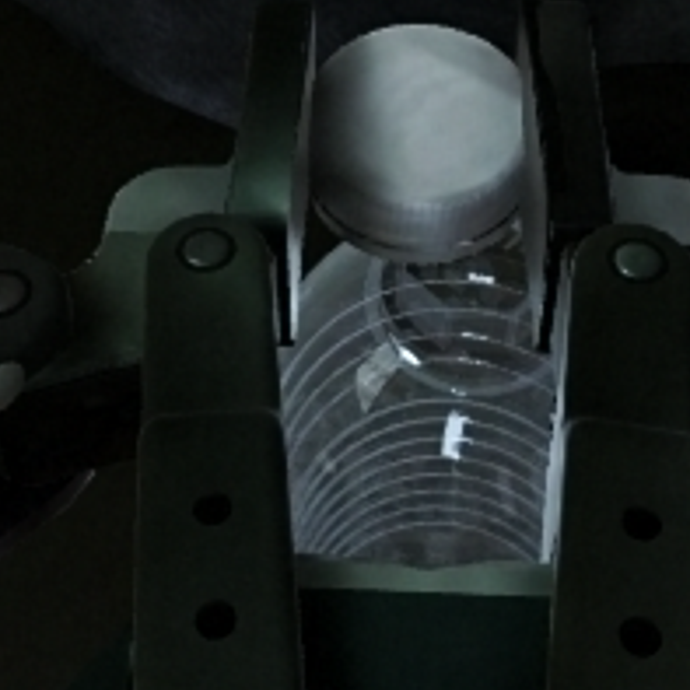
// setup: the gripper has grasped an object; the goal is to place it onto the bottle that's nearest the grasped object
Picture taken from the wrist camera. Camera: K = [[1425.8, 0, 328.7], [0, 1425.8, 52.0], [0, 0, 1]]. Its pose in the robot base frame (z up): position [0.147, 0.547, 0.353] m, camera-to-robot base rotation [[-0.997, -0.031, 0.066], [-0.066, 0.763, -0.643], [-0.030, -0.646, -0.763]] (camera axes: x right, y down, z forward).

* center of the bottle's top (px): (478, 245)
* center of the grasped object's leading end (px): (418, 166)
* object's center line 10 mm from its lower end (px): (419, 117)
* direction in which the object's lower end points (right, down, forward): [0.03, 0.64, 0.76]
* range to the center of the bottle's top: 18.7 cm
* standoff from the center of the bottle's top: 12.7 mm
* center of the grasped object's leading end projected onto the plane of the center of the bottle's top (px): (416, 223)

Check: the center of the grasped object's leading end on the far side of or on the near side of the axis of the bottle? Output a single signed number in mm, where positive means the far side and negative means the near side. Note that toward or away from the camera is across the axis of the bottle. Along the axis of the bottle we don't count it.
2.7

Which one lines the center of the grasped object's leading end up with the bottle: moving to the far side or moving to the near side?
near side

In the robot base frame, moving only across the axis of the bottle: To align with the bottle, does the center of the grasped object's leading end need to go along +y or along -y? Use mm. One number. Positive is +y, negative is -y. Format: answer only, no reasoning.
3.0

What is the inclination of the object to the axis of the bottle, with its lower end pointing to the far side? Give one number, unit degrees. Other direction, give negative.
0

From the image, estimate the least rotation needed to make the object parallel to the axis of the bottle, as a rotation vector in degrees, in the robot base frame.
[0, 0, 0]

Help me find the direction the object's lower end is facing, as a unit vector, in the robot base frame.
[0.00, 0.00, -1.00]

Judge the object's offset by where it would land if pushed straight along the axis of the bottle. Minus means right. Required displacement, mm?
-8.2 mm

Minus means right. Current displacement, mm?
8.2 mm
